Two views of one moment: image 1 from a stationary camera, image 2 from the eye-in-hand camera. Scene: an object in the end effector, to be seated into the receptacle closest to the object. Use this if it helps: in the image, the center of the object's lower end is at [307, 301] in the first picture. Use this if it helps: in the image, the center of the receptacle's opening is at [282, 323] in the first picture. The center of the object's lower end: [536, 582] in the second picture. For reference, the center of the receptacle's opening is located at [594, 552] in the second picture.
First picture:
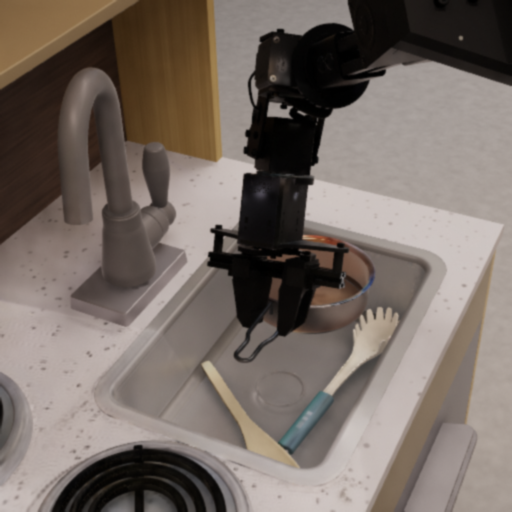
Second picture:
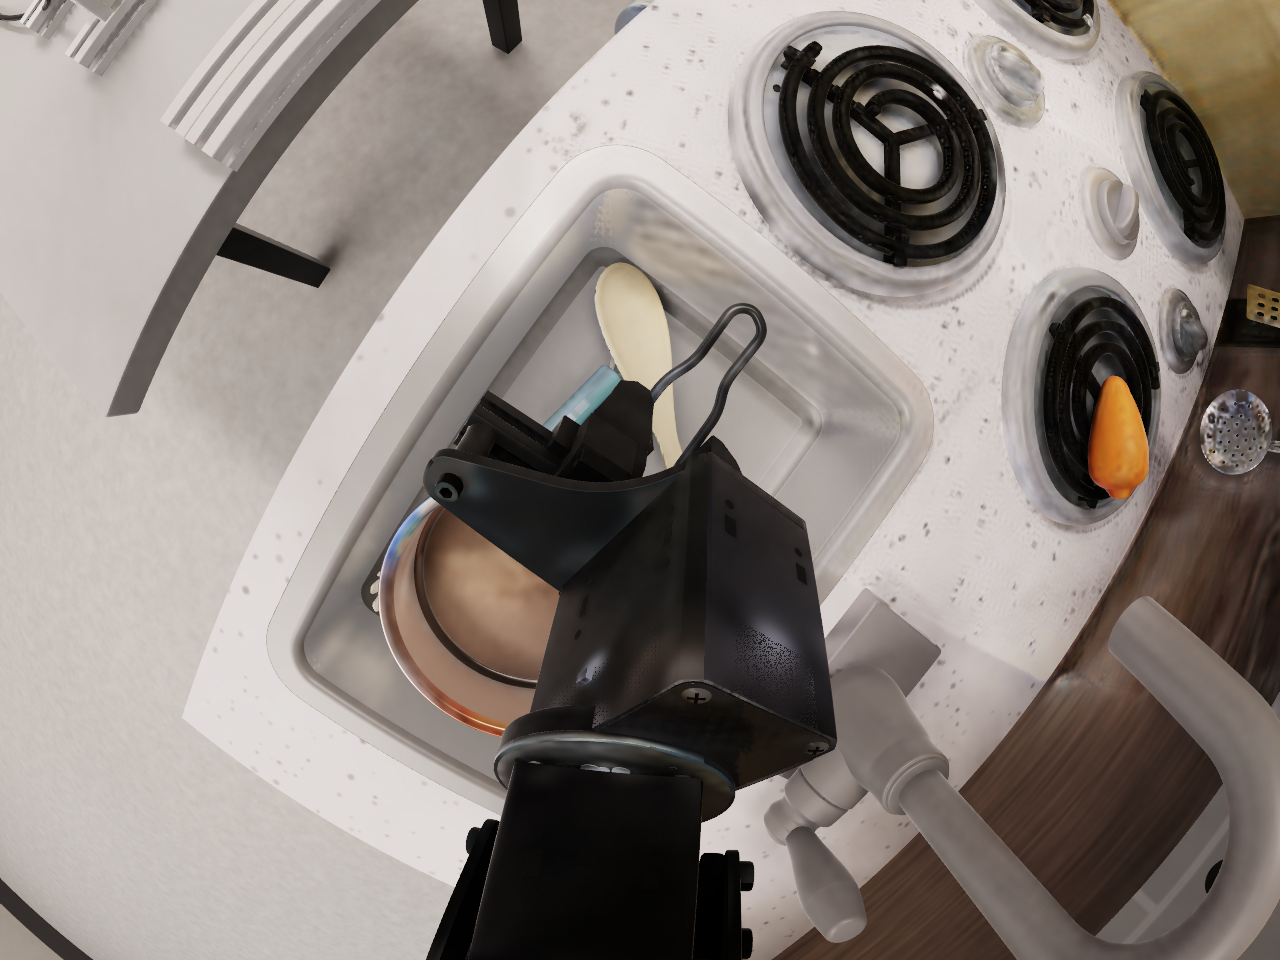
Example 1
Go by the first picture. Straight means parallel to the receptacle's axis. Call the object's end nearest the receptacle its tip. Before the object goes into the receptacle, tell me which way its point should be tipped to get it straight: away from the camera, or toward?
Away
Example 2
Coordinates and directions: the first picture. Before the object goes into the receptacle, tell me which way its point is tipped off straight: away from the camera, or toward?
Toward
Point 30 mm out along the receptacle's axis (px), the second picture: [598, 579]
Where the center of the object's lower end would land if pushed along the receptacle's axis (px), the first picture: [307, 313]
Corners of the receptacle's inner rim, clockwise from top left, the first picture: [257, 215], [434, 261], [317, 476], [102, 396]
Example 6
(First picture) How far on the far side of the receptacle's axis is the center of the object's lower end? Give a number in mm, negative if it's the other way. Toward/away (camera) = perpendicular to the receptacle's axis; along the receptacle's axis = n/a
11
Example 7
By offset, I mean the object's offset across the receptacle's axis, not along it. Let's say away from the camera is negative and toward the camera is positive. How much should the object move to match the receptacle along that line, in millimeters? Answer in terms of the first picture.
+11 mm
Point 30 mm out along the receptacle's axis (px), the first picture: [281, 292]
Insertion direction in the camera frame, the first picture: [0.03, 0.80, 0.60]
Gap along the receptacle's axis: 13 mm
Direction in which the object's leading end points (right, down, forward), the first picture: [0.01, 0.85, 0.53]
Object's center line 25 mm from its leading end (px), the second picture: [530, 615]
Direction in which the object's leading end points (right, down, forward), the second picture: [-0.09, -0.26, 0.96]
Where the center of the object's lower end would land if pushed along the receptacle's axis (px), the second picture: [538, 570]
